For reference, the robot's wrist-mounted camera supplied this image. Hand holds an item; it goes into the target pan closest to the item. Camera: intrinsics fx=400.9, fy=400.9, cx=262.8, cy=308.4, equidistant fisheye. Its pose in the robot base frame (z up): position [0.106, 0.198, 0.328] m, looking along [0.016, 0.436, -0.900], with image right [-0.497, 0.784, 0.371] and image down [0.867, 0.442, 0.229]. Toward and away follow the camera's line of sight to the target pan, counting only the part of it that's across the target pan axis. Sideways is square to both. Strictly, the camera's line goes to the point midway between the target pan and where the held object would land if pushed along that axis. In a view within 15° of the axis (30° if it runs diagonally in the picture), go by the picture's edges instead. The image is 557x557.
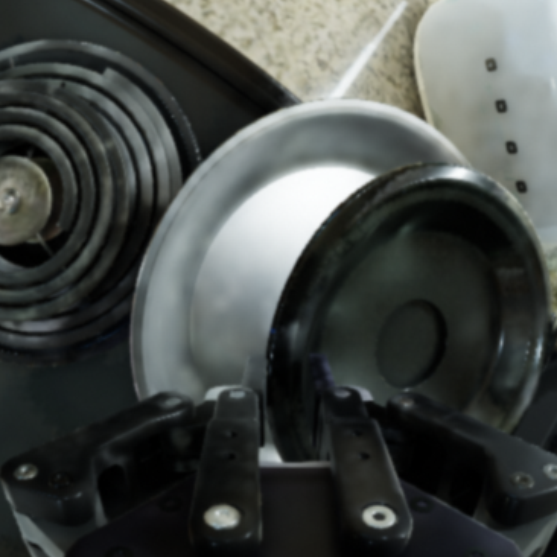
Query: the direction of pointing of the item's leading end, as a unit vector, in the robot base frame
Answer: [-0.02, 0.10, -0.99]
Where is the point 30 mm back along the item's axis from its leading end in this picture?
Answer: [442, 359]
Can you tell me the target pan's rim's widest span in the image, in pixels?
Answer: 415 px
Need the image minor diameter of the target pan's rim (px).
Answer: 345 px
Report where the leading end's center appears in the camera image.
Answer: [408, 343]
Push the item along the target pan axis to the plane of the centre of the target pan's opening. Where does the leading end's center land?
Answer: [351, 317]
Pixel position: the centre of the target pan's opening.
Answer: [367, 331]
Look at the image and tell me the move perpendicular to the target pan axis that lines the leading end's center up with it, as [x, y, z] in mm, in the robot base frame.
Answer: [2.4, 17.9, 0.0]
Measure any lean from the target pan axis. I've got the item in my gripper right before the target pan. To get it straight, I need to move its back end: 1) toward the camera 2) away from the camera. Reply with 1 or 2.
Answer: 2
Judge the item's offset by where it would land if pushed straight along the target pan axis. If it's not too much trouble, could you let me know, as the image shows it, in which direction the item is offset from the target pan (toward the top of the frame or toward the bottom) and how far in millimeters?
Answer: Toward the top of the frame, 4.4 mm
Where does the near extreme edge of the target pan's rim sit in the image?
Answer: [157, 239]
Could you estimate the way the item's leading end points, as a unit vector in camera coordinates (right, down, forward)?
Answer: [-0.27, -0.20, 0.94]
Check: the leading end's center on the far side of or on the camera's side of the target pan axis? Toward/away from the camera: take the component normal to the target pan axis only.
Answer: Camera's side
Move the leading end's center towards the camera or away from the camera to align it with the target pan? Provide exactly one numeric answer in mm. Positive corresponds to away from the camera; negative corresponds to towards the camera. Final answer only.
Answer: 17.6
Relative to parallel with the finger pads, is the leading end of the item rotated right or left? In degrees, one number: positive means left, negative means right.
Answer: 18
